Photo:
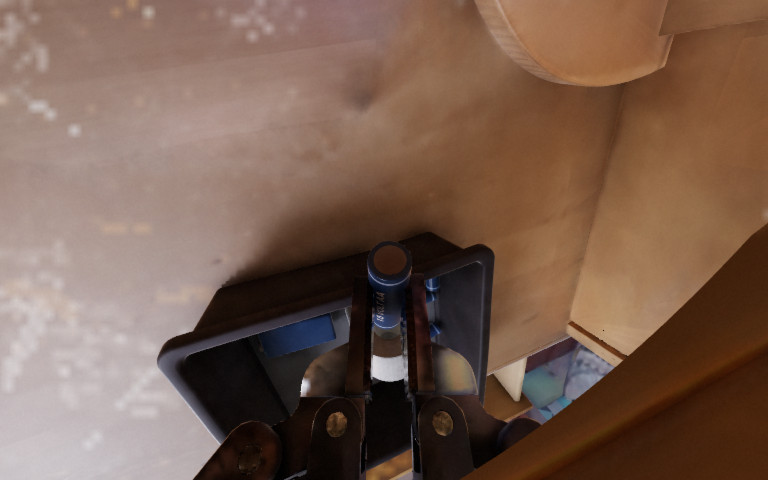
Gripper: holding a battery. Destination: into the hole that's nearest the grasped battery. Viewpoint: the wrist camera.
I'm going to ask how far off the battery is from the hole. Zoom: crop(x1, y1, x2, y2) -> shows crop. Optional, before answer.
crop(300, 220, 470, 390)
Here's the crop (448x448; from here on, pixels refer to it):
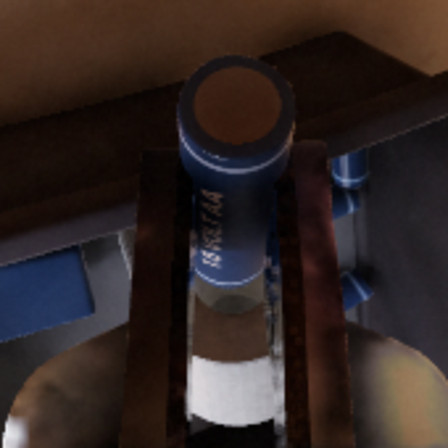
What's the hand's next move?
Tilt the battery's rear end 3 degrees to the left and 11 degrees further from the camera, pivoting on its leading end. Move the battery 2.9 mm further from the camera. Then slide it straight in.
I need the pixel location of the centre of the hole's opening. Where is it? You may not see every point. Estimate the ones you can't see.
(232, 273)
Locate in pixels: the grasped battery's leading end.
(227, 248)
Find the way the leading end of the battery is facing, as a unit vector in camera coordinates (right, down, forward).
[-0.01, 0.59, 0.81]
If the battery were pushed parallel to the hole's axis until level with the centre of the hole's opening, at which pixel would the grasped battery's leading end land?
(230, 287)
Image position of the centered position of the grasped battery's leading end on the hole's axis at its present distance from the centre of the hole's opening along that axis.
(228, 233)
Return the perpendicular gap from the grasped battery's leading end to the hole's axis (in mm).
2.9 mm
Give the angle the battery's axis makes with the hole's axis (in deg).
11 degrees
